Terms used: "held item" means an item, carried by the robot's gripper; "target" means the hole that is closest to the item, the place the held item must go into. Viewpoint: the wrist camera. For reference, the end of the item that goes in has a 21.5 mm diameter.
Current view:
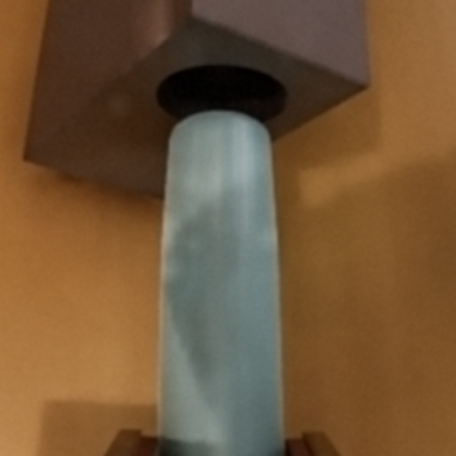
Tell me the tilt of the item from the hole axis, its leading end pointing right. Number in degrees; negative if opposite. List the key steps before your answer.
Leading end at [219, 128]
50 mm back along its center line: [220, 380]
If it were straight, that would be at [212, 380]
The difference has a component of 7.9 px right
At about 5.66 px/mm, that's 7.9 / 5.66 = 1.4 mm
Its back end leans asin(1.4 / 50) = 2° that way, so its leading end points left
Final answer: -2
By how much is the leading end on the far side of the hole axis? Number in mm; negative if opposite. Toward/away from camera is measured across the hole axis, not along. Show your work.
Leading end at [219, 128], hole at [222, 98]
Gap along the axis ≈ 5.0 mm
Pushed straight in, it lands at [220, 106]
Its miss has a component of 7.3 px to the far side
Scale that way ≈ 2.36 px/mm
Offset = 7.3 / 2.36 = 3.1 mm
Final answer: 3.1
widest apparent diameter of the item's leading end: 94 px
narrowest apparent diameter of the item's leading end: 42 px
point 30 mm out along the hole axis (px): [217, 242]
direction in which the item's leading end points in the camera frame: [-0.02, -0.87, 0.49]
